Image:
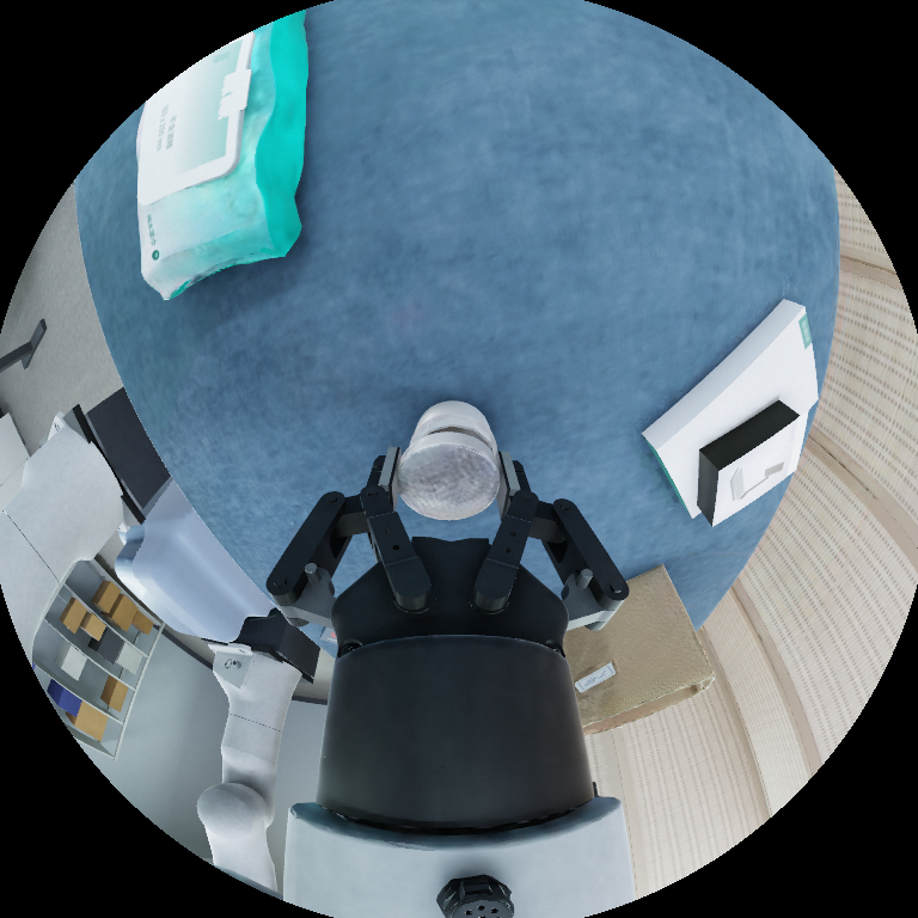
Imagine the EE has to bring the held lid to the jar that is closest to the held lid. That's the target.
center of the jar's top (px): (453, 461)
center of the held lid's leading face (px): (448, 472)
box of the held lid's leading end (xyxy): [398, 431, 498, 506]
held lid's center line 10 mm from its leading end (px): (448, 484)
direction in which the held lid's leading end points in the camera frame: [-0.02, -0.62, 0.78]
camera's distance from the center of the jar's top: 19.5 cm
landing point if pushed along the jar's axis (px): (448, 460)
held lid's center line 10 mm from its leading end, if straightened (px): (448, 483)

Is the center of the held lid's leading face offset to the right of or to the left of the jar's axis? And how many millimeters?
left, 2.7 mm

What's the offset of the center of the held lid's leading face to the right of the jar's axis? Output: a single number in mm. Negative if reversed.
-2.7

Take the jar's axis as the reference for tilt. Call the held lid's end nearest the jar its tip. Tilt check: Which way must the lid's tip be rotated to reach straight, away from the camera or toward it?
The tip must be rotated 4° away from the camera.

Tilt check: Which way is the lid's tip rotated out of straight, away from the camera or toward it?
The tip is rotated 4° toward the camera.

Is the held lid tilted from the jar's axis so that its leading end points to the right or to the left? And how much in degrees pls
0°
